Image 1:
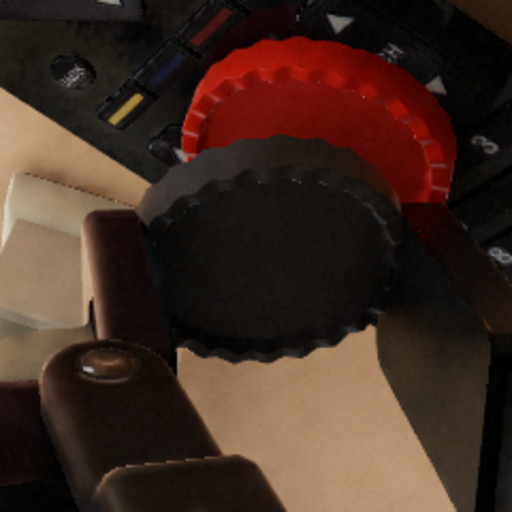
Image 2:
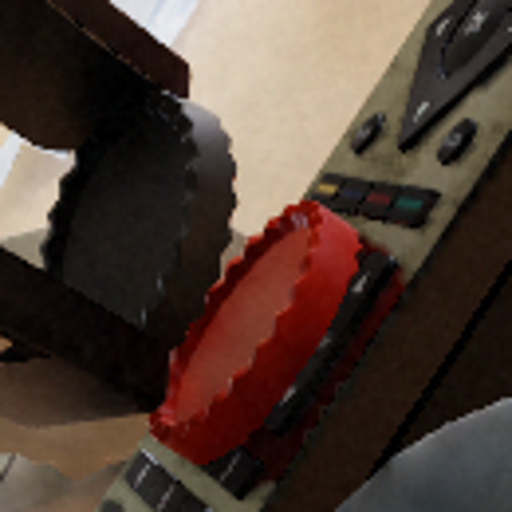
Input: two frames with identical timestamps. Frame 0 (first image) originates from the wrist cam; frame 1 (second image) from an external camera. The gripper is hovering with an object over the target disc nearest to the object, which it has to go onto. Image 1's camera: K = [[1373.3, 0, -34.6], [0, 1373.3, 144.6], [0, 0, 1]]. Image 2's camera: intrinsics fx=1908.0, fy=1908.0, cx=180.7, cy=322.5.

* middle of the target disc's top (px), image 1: (310, 167)
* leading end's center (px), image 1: (260, 235)
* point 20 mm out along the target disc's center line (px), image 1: (274, 292)
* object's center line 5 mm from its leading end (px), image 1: (266, 265)
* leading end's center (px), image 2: (156, 242)
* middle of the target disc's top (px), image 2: (229, 316)
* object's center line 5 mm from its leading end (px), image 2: (119, 230)
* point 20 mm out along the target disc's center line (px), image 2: (87, 221)
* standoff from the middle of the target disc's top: 11.5 mm
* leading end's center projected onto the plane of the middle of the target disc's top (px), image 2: (235, 296)
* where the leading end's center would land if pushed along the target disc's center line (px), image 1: (281, 167)
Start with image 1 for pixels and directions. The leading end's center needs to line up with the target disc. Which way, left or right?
right
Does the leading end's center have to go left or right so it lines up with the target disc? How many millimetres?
right, 3.4 mm
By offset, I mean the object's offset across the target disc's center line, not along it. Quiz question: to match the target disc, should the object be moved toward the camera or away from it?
Toward it
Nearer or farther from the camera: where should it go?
nearer
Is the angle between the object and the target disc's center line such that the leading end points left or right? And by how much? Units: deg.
left, 20 deg
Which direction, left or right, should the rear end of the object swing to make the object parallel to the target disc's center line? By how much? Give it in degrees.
left, 20 deg
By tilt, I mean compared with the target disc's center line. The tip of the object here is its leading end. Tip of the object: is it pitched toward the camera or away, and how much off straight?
Away, 9°
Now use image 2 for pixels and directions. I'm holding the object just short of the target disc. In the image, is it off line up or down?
up
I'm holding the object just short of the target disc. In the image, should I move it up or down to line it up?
down
